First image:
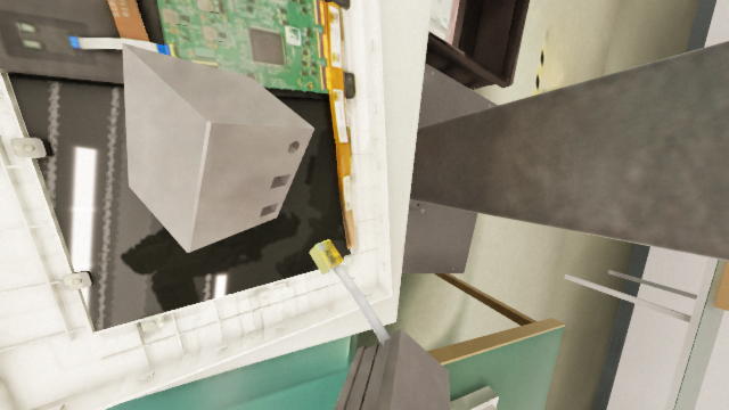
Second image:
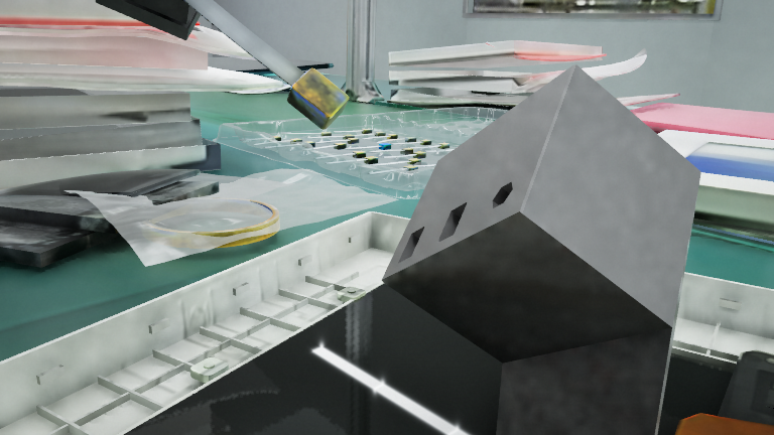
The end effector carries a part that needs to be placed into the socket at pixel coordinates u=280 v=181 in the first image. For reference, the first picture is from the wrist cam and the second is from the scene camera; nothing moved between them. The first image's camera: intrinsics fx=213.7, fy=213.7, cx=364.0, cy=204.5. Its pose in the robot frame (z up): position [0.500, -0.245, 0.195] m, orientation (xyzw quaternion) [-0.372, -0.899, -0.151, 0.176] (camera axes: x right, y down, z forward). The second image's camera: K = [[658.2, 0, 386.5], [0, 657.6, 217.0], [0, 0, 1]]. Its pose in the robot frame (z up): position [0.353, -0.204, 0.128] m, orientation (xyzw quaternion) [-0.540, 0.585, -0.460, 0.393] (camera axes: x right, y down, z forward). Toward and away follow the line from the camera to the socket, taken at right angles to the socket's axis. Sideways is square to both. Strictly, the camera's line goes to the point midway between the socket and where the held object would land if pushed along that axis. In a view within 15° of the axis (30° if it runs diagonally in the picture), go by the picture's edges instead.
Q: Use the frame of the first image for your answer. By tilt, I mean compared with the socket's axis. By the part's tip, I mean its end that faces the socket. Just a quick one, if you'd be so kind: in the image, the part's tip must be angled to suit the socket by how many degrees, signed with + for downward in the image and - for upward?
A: +14°

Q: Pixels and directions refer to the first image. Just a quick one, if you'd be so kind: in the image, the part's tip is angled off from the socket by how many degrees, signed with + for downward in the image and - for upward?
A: -14°

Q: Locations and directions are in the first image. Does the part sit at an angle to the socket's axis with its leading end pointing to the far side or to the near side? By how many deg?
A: far side, 1°

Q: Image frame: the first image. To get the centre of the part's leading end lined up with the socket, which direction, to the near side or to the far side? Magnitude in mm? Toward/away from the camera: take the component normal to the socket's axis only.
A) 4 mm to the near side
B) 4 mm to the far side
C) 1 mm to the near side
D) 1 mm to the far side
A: B

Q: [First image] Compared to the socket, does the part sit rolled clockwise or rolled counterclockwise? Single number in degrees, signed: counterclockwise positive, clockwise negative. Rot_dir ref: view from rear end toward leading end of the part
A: -1
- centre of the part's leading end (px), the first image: (319, 244)
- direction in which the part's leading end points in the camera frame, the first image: [-0.57, -0.78, 0.25]
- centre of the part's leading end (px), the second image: (337, 114)
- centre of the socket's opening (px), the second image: (452, 222)
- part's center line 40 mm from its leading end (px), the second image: (202, 5)
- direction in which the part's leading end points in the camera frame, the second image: [0.78, 0.63, 0.02]
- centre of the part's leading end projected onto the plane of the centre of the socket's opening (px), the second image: (454, 200)
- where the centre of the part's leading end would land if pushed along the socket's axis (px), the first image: (263, 191)

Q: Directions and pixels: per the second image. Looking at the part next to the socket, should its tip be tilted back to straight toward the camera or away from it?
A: Its tip should be tilted back away from the camera.

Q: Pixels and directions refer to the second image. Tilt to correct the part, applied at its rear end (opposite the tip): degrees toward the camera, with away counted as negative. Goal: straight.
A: 14°

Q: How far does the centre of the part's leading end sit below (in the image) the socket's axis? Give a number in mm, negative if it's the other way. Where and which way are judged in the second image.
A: -4

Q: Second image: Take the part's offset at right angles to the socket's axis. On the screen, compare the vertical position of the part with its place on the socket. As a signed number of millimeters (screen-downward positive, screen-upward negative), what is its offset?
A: -4 mm
